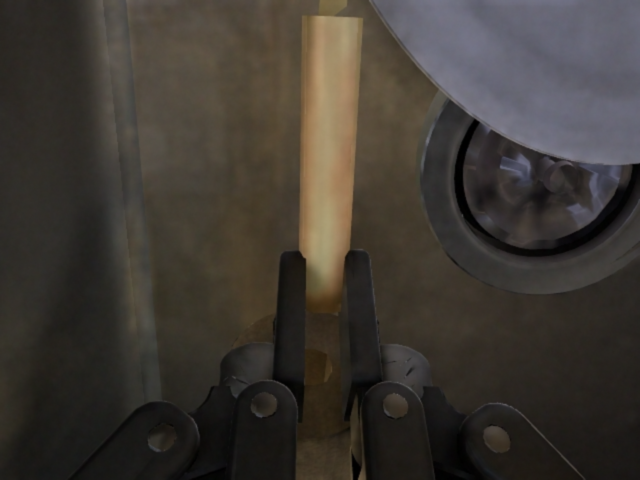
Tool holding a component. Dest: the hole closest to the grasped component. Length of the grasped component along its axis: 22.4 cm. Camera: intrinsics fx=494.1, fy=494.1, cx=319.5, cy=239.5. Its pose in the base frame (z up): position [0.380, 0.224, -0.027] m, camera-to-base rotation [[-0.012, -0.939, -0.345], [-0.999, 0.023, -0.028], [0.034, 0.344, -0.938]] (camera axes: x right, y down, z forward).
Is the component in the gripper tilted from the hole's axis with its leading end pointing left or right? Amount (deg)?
1.2° right
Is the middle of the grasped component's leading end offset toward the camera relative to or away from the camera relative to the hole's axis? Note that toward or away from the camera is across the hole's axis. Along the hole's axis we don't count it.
Away
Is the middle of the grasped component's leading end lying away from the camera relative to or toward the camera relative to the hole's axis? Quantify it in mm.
8 mm away
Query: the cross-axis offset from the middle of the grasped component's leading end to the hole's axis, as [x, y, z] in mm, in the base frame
[-2.1, 4.3, 7.0]
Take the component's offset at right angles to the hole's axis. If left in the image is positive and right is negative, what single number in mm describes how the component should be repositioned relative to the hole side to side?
+4 mm
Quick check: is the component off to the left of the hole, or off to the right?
It's off to the right.
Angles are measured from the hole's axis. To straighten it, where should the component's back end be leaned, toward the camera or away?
It should be leaned toward the camera.
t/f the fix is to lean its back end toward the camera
true
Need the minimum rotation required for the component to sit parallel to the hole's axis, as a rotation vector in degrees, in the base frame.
[-1, -15, 0]
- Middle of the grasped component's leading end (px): (322, 303)
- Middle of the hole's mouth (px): (304, 365)
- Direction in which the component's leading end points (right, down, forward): [-0.05, 0.91, 0.40]
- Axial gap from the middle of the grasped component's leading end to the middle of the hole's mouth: 18 mm
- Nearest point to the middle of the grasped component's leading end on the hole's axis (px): (306, 323)
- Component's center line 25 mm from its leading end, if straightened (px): (329, 230)
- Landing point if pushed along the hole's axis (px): (318, 345)
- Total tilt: 15.5°
